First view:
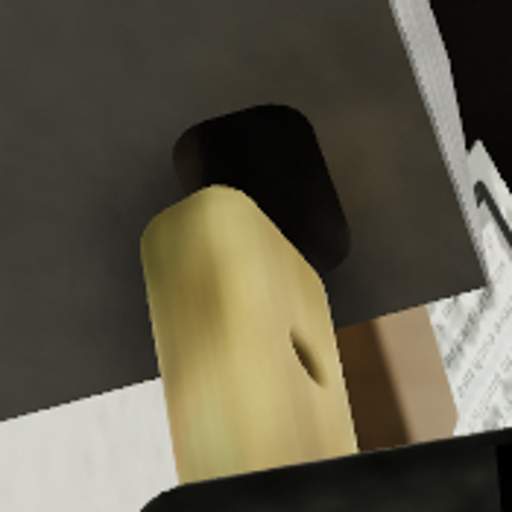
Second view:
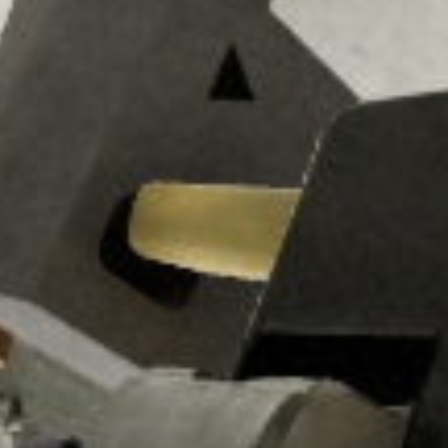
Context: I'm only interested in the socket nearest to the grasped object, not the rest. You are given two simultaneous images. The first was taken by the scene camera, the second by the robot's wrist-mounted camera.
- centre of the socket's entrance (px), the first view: [263, 199]
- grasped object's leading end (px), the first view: [228, 244]
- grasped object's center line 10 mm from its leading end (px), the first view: [248, 354]
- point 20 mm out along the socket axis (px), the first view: [293, 410]
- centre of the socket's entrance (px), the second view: [154, 253]
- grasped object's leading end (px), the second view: [168, 226]
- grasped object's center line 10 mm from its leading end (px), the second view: [228, 232]
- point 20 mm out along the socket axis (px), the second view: [288, 271]
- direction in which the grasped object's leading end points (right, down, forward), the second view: [-0.69, 0.06, 0.72]
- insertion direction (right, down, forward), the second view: [-0.73, 0.05, 0.68]
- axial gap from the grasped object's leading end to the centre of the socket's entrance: 1.9 mm
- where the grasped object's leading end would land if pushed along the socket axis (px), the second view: [156, 225]
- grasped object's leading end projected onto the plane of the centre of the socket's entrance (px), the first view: [225, 225]
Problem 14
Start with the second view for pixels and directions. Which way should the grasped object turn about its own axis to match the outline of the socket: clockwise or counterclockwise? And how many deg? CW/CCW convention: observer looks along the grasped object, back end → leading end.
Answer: 16° clockwise
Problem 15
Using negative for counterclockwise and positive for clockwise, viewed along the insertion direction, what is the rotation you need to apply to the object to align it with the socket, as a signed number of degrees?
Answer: +16°
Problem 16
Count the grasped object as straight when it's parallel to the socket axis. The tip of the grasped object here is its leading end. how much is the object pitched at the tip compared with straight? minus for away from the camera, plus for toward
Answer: -4°
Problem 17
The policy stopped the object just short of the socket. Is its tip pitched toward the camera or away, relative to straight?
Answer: Its tip is pitched away from the camera.
